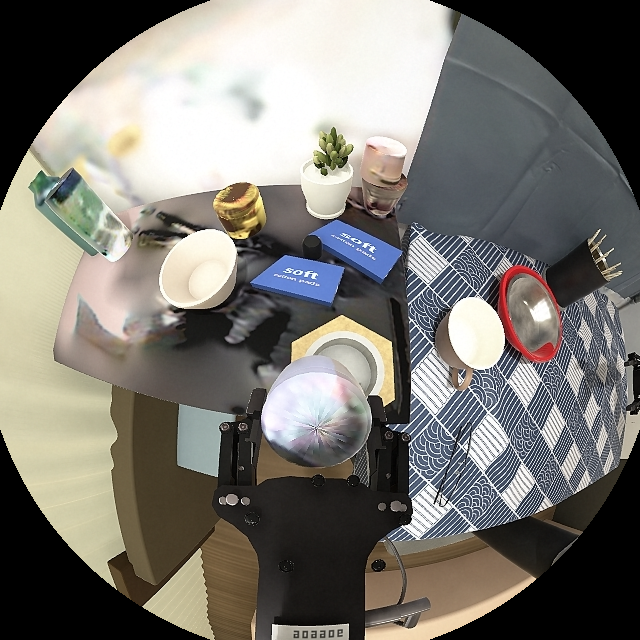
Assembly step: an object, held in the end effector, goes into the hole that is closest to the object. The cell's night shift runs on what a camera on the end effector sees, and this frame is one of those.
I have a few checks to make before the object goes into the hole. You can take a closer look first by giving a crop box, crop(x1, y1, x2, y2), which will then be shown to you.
crop(220, 270, 400, 450)
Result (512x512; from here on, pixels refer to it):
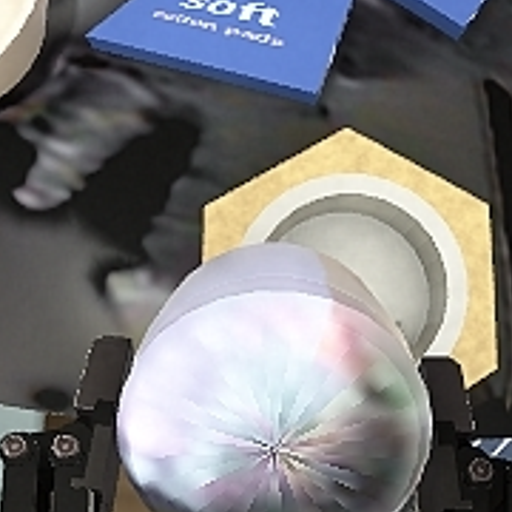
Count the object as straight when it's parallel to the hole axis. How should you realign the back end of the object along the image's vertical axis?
Tilt it up
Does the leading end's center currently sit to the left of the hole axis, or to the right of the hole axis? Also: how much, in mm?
24 mm left
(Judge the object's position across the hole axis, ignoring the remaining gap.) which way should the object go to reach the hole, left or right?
right
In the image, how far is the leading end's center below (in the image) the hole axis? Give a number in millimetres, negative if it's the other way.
21
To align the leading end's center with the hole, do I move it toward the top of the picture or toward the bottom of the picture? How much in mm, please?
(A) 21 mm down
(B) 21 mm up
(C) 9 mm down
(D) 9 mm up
B
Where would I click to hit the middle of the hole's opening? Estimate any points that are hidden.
(351, 289)
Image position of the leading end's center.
(272, 357)
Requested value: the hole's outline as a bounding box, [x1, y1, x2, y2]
[251, 193, 447, 387]
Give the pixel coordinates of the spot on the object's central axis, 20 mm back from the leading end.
(273, 387)
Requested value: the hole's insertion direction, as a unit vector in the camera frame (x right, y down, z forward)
[0.00, 0.31, 0.95]
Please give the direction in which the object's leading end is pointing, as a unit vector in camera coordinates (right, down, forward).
[-0.02, -0.03, 1.00]
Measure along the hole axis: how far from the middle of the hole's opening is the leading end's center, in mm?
Unclear when looking along the axis: about 23 to 45 mm. A side view would settle it.
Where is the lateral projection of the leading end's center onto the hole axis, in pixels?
(364, 275)
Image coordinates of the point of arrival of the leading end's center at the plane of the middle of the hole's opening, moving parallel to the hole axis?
(275, 356)
